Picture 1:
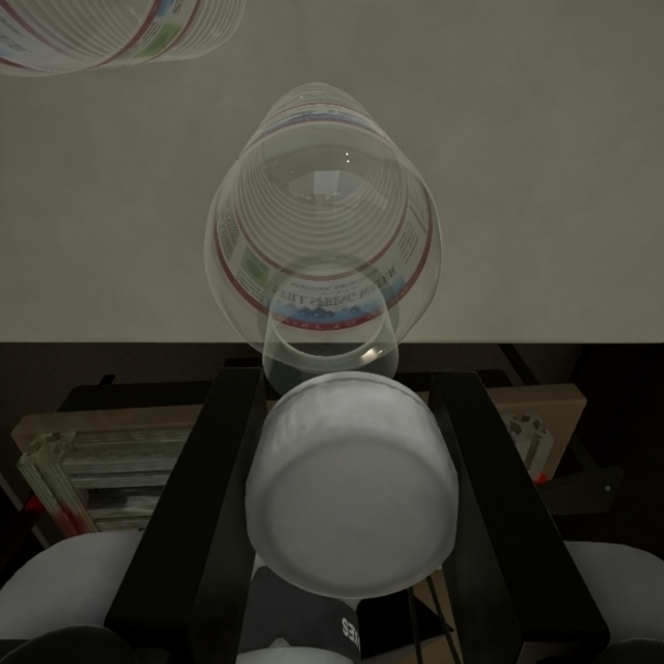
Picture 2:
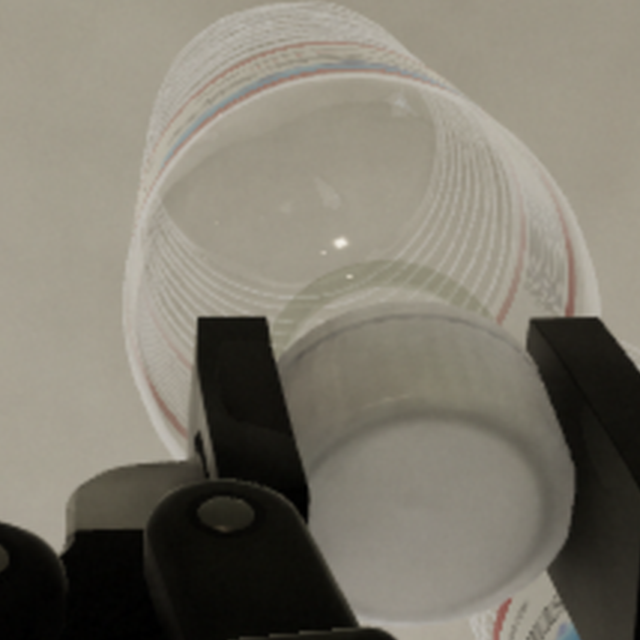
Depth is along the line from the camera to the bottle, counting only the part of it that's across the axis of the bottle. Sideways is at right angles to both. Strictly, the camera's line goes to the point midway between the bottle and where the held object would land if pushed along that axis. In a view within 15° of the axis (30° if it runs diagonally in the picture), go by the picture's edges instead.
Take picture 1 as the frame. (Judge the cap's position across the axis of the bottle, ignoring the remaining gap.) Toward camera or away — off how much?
6.0 mm away from the camera.
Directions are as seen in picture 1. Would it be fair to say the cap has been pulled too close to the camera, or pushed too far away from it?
pushed
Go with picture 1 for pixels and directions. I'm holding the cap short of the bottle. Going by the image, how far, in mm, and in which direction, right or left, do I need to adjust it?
1.9 mm, left
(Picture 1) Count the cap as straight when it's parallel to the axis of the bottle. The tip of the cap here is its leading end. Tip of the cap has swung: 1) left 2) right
2
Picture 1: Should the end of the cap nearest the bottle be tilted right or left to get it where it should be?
left
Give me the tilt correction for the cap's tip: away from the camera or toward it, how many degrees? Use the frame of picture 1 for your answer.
Toward the camera, 17°
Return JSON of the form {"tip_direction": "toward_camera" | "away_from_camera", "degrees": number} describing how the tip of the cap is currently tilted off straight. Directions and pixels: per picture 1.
{"tip_direction": "away_from_camera", "degrees": 17}
